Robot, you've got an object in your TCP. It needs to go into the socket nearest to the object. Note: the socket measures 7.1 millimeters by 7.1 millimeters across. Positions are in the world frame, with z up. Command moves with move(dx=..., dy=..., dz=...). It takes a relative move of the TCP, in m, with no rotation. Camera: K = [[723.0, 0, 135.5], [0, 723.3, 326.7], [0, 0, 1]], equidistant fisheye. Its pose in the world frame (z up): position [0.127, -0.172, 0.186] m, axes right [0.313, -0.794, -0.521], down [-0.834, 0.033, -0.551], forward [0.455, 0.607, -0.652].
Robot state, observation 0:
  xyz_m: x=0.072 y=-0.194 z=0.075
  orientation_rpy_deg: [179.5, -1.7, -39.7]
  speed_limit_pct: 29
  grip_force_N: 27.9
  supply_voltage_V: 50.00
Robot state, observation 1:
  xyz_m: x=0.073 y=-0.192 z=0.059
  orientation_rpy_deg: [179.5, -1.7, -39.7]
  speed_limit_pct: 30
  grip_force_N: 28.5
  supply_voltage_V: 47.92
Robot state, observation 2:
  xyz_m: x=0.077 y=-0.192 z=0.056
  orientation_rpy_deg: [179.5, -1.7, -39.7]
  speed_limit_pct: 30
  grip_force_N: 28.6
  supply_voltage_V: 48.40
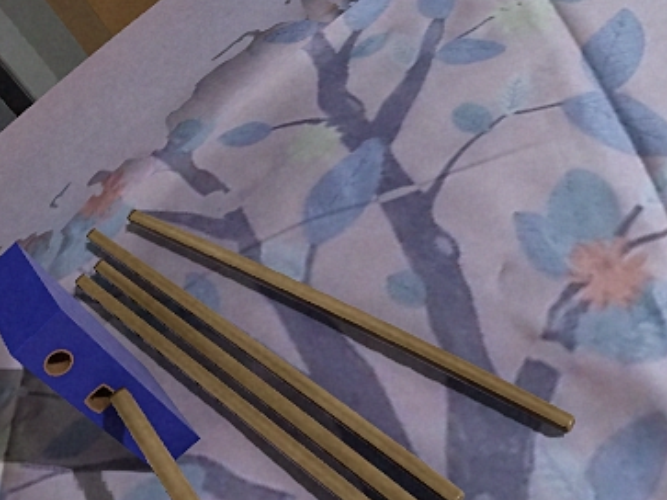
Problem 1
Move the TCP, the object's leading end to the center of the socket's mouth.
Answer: move(dx=-0.002, dy=0.005, dz=0.001)
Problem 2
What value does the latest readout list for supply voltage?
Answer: 48.40 V
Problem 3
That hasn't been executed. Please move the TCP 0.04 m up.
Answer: move(dx=0.000, dy=0.000, dz=0.040)
